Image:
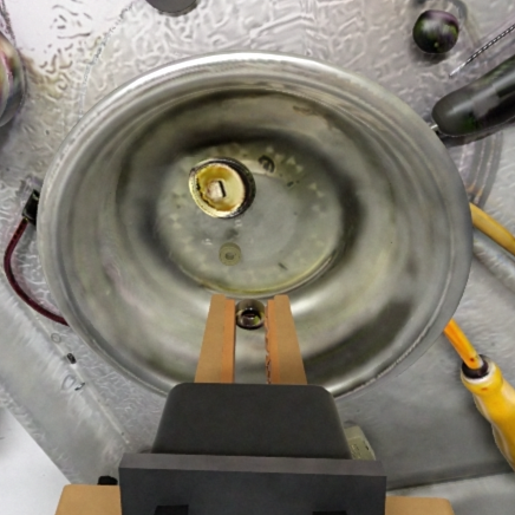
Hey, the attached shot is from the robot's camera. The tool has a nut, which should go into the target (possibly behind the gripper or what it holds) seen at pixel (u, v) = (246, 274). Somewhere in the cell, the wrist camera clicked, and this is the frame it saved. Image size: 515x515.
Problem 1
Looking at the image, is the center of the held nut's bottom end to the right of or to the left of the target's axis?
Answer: right

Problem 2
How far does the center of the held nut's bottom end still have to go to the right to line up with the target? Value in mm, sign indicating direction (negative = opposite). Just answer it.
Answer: -1.6

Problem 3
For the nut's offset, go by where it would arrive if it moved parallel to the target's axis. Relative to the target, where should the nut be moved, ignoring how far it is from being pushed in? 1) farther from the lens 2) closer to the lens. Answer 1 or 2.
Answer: 2

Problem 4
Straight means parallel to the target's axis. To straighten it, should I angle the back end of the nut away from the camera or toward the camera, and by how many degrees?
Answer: Toward the camera, 8 degrees
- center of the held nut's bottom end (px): [250, 309]
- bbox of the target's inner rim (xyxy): [54, 75, 454, 408]
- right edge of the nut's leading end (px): [266, 310]
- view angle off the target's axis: 36 degrees
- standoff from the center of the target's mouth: 9.4 mm
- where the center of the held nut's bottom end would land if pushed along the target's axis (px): [250, 291]
